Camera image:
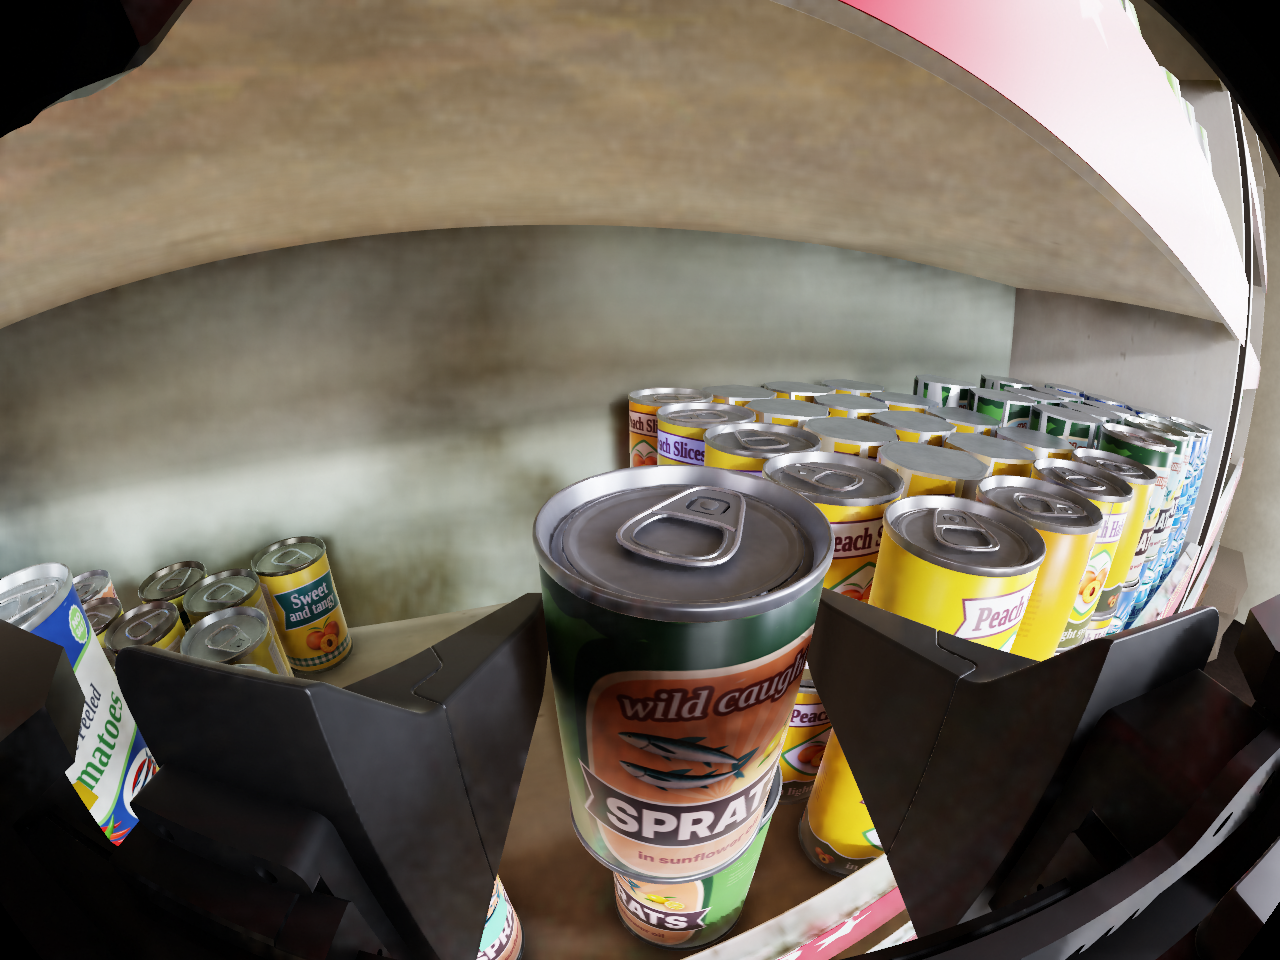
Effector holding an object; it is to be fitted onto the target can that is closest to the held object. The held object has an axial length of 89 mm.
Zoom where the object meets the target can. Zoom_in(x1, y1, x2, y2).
zoom_in(140, 170, 930, 960)
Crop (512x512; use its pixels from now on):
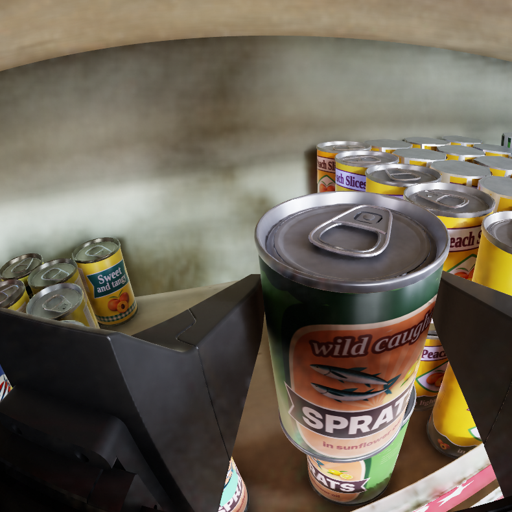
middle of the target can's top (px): (358,390)
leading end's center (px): (341,409)
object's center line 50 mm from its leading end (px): (347,329)
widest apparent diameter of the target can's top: 117 px
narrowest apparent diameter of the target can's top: 87 px
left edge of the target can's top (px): (300,386)
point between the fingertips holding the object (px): (342,289)
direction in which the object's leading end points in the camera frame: [0.00, 0.92, 0.38]
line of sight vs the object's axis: 33 degrees
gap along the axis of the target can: 1.8 mm
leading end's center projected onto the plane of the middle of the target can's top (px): (341,411)
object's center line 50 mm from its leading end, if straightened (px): (345,324)
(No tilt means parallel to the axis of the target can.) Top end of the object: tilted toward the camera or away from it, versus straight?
Toward
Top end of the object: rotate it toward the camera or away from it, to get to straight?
Away
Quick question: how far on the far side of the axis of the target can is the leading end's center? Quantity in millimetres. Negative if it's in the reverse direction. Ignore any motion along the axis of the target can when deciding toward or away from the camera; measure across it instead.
-12.8
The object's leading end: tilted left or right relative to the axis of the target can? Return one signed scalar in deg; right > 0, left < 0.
-1
